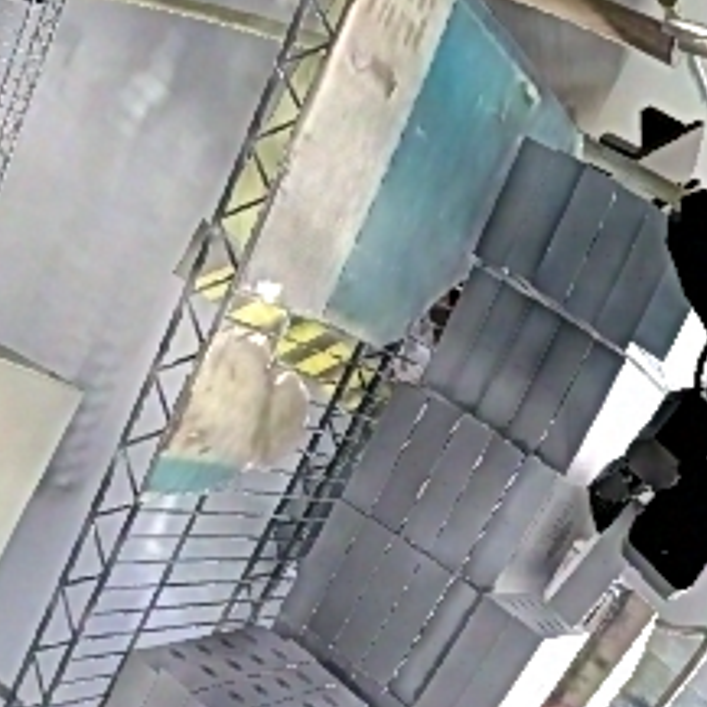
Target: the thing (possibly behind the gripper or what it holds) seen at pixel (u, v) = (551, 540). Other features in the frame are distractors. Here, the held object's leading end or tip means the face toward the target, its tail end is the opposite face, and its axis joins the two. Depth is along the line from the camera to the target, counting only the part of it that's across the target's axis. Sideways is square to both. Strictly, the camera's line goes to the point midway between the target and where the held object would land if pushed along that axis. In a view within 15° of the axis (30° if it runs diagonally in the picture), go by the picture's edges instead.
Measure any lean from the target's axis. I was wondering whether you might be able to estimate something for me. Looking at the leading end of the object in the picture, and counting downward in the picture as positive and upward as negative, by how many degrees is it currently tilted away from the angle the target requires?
-7°

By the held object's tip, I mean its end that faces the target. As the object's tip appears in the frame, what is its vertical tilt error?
Tip tilted up

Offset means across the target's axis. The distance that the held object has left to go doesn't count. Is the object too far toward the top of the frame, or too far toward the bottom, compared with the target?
Too far toward the top

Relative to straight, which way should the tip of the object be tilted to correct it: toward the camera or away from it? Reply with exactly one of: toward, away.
away

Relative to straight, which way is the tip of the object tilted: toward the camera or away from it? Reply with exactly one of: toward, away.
toward
